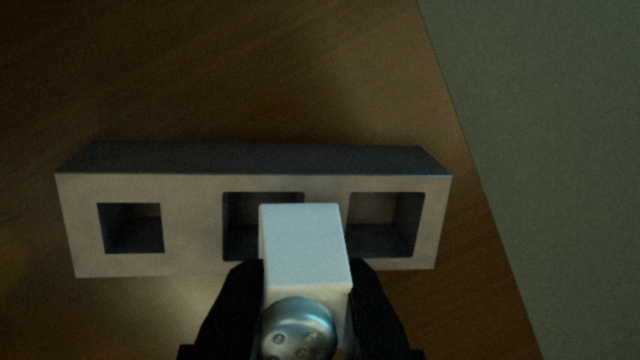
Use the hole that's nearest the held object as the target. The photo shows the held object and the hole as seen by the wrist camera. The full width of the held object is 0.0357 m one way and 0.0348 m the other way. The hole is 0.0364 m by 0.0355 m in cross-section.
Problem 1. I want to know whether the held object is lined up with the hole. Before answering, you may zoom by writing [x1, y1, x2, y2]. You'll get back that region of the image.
[170, 70, 460, 360]
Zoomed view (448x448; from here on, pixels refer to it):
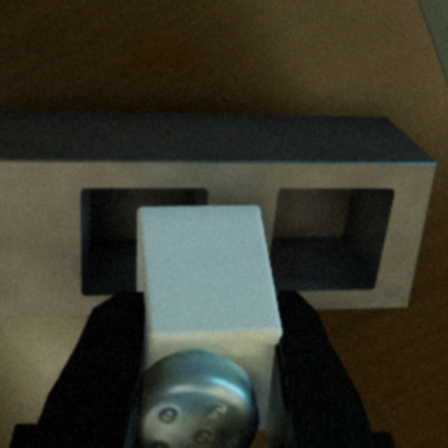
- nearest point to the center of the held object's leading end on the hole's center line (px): x=143, y=245
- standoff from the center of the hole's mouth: 1 mm
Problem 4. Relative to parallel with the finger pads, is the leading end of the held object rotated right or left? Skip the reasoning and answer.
left
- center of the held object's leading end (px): x=196, y=257
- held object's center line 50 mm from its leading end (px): x=208, y=374
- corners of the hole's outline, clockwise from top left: x=77, y=187, x=207, y=188, x=202, y=293, x=81, y=295
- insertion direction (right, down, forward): [-0.13, -0.39, 0.91]
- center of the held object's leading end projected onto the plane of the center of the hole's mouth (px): x=196, y=255
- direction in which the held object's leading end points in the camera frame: [-0.10, -0.40, 0.91]
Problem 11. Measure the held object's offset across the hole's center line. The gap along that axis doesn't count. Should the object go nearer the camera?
Yes
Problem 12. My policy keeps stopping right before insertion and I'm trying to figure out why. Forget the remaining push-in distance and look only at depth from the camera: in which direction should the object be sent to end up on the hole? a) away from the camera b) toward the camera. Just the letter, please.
b
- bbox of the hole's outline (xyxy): [77, 187, 207, 295]
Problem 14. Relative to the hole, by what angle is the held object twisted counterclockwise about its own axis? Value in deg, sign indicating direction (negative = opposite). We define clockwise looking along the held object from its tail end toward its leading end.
1.5
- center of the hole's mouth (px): x=143, y=243
